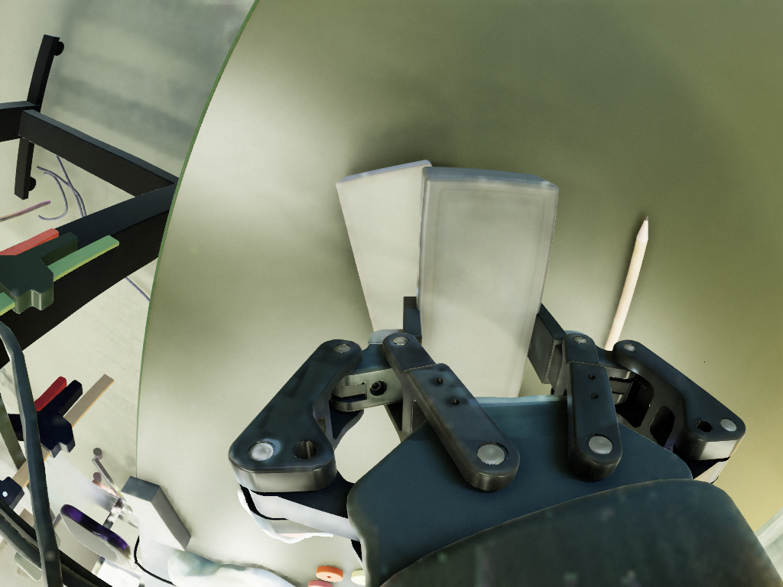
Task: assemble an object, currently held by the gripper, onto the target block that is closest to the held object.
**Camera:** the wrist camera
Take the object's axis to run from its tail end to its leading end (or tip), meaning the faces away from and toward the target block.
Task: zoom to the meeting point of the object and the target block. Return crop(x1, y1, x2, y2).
crop(230, 110, 610, 490)
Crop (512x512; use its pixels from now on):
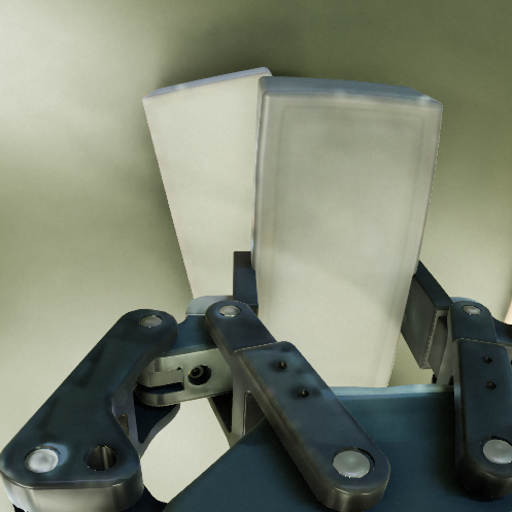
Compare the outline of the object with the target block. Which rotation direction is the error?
Clockwise
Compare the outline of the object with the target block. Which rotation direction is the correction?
Counterclockwise
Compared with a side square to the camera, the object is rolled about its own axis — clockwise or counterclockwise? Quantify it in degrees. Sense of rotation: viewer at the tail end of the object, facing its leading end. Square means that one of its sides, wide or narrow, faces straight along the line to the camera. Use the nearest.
Clockwise, 20.9°
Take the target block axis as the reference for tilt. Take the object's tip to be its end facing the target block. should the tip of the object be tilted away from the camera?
yes
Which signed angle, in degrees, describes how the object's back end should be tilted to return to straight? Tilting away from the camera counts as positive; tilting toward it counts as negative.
-1.9°
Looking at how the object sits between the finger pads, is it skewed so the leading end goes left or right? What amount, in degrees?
Right, 0.7°
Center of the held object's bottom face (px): x=319, y=257
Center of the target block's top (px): x=238, y=238
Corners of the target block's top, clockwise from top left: x=141, y=99, x=272, y=72, x=316, y=352, x=210, y=368
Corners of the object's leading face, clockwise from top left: x=257, y=74, x=411, y=85, x=358, y=390, x=242, y=388
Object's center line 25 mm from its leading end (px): x=330, y=294
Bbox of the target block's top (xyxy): [141, 72, 316, 368]
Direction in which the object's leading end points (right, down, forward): [0.04, -0.44, 0.90]
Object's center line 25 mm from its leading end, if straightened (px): x=330, y=292
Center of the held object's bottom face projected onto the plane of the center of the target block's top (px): x=311, y=231
